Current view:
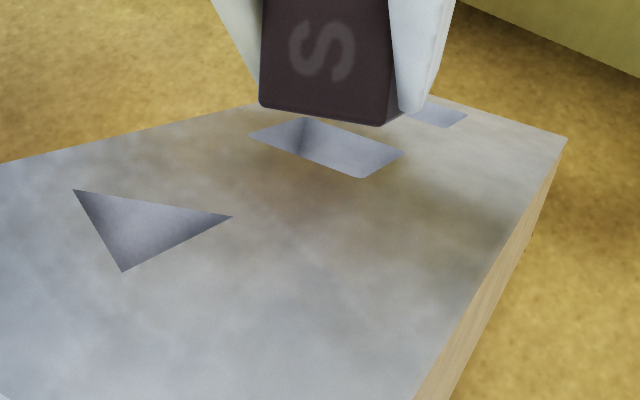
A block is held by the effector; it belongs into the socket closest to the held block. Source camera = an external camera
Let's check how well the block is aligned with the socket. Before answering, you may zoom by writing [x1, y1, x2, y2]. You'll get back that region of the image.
[160, 0, 460, 300]
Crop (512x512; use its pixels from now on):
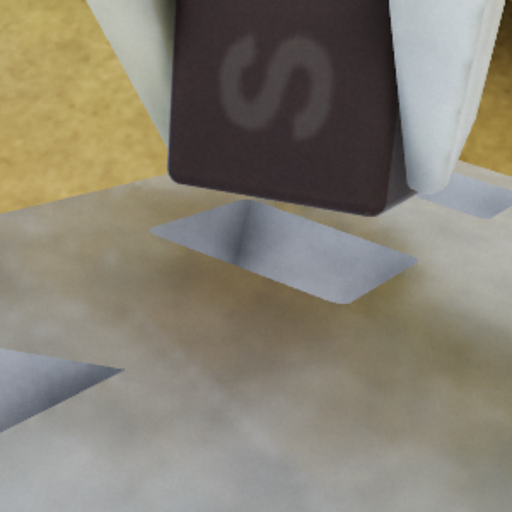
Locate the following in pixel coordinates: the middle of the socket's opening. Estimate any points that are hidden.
(289, 245)
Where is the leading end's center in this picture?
(310, 185)
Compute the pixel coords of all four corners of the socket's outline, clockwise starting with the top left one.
(142, 230), (246, 197), (422, 259), (343, 306)
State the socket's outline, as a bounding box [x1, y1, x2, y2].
[142, 197, 422, 306]
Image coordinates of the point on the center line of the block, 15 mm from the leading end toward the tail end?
(320, 79)
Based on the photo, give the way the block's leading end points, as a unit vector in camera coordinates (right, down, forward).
[-0.08, 0.94, 0.33]
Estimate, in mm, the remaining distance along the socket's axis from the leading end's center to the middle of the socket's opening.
11.4 mm
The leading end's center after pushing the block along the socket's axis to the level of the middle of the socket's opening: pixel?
(293, 257)
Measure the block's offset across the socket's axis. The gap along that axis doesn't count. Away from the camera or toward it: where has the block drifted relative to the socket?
Toward it
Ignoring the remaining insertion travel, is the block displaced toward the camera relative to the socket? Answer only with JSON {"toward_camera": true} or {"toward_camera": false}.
{"toward_camera": true}
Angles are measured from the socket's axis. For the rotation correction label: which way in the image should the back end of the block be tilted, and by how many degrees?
Right, 8°
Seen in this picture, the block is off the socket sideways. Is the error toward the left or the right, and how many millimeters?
Toward the right, 1.0 mm
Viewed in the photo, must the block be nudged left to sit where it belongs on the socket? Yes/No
Yes
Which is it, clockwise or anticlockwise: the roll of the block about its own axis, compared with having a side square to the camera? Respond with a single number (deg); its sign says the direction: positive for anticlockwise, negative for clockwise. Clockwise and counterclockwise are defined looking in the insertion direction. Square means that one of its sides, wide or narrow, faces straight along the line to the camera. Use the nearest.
-21
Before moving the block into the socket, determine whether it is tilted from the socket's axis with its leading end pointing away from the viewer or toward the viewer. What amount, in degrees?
3 degrees toward
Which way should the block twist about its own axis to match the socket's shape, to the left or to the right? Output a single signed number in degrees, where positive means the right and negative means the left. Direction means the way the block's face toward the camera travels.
-3
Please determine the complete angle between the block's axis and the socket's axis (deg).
8
